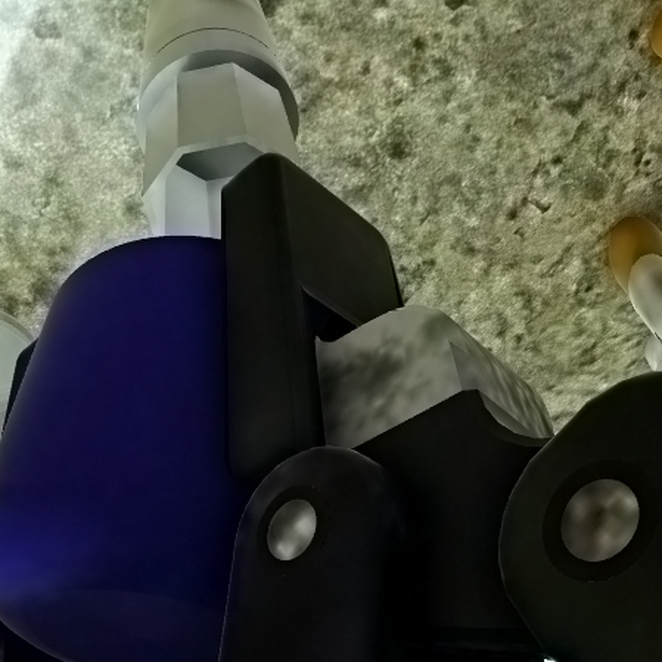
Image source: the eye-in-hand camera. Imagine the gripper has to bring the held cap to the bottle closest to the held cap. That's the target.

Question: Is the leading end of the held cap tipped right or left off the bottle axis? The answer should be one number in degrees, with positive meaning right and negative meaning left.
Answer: 8
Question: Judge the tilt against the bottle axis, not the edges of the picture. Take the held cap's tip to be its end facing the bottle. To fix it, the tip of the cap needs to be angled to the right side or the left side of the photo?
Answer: It needs to be angled to the left side.
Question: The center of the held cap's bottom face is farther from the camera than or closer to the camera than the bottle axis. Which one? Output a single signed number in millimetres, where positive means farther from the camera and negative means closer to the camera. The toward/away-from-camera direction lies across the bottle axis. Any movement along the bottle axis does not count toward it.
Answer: -9.3
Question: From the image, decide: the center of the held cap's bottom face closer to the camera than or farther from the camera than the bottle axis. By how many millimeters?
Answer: Closer, 9.3 mm
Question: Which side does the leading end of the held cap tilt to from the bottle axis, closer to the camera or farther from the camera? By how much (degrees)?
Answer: Farther, 1°
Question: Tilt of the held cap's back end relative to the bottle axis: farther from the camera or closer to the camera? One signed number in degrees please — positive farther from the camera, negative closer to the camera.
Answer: -1
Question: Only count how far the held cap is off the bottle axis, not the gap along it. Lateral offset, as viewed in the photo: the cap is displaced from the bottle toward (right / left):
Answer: Left
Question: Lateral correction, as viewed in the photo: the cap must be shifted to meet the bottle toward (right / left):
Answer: Right
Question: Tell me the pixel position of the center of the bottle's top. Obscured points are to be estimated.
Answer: [228, 209]
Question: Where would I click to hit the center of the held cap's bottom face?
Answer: [193, 358]
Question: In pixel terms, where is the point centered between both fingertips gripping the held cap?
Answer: [188, 292]
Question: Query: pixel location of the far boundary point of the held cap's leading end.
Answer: [202, 451]
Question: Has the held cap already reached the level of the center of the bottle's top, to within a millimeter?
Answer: No
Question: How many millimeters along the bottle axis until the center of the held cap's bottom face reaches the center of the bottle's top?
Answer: 44.8 mm
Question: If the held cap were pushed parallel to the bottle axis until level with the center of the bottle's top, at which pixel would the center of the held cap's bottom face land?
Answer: [187, 167]
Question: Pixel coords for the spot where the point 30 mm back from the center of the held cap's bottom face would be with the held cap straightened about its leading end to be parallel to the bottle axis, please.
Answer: [198, 587]
